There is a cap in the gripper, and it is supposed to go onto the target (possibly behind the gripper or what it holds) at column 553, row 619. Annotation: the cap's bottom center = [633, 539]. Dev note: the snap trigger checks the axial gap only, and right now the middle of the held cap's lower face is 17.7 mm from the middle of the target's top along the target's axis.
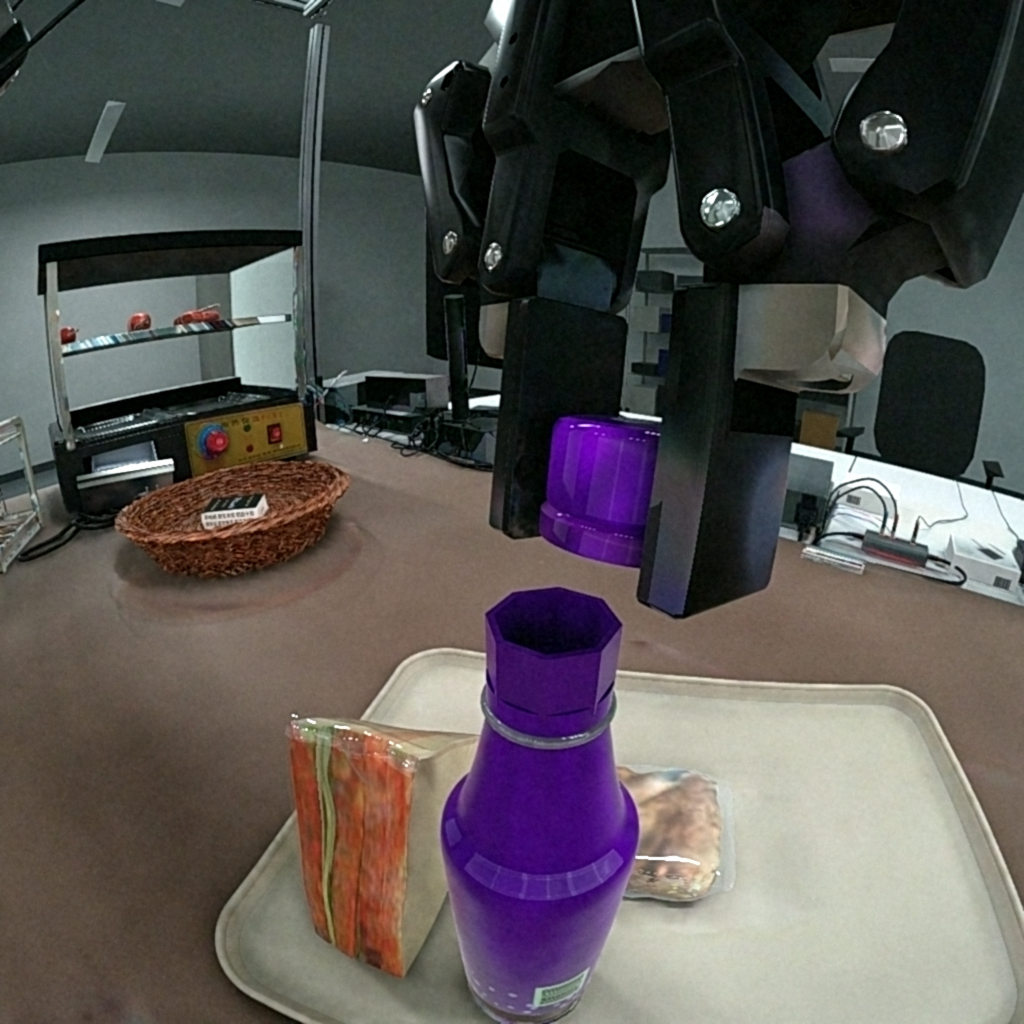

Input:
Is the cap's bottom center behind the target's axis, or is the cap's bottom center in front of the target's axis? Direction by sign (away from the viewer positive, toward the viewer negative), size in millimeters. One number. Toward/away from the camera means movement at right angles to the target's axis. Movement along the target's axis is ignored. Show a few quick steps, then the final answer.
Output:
Bottom at [633, 539], target at [553, 619]
Gap along the axis ≈ 17.7 mm
Pushed straight on, it lands at [622, 636]
Its miss has a component of 11.0 px toward the viewer
Scale that way ≈ 3.17 px/mm
Offset = 11.0 / 3.17 = 3.5 mm
Answer: -3.5
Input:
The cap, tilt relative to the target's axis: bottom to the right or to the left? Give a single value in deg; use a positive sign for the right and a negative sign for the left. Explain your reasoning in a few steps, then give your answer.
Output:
Bottom at [633, 539]
10 mm back along its center line: [642, 474]
If it were straight, that would be at [639, 476]
The difference has a component of 4.1 px to the right
At about 6.7 px/mm, that's 4.1 / 6.7 = 0.6 mm
Its upper end leans asin(0.6 / 10) = 3° that way, so its bottom points to the left
Answer: -3
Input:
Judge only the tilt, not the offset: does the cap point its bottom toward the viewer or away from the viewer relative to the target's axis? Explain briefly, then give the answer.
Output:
If it were straight, the cap would be seen about 67° from end-on
It's seen about 76° from end-on
Its upper end leans 76 - 67 = 9° away from the viewer, so its bottom points toward the viewer
Answer: toward
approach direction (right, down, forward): [0.00, 0.94, 0.35]
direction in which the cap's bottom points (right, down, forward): [-0.09, 0.97, 0.22]
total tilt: 9°
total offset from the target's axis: 12.5 mm
